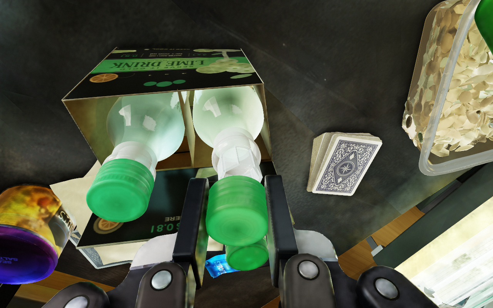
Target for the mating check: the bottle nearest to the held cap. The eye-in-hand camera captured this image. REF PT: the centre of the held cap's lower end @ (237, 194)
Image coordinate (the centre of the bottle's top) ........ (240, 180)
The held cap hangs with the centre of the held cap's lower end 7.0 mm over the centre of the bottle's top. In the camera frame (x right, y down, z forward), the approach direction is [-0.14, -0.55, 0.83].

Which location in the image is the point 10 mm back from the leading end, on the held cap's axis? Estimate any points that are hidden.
(237, 212)
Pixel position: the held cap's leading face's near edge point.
(233, 173)
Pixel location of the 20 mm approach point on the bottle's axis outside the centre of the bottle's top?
(246, 213)
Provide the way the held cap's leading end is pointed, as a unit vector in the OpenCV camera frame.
[-0.02, -0.59, 0.81]
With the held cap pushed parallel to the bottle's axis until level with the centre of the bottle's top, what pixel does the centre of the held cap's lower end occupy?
(235, 184)
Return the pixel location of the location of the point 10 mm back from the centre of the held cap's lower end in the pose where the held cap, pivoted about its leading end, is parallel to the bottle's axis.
(240, 211)
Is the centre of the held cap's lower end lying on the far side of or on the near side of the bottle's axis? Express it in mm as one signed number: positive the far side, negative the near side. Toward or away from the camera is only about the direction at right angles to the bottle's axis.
+2
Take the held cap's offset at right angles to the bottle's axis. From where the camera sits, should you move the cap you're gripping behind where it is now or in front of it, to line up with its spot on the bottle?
In front
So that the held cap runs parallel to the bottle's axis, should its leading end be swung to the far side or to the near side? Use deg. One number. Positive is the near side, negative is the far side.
-2
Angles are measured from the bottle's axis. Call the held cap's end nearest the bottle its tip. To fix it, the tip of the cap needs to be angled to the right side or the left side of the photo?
It needs to be angled to the left side.
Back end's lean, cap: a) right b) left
b
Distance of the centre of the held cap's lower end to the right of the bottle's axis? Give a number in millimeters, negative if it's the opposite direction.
-2
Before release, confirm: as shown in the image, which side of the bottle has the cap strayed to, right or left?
Left
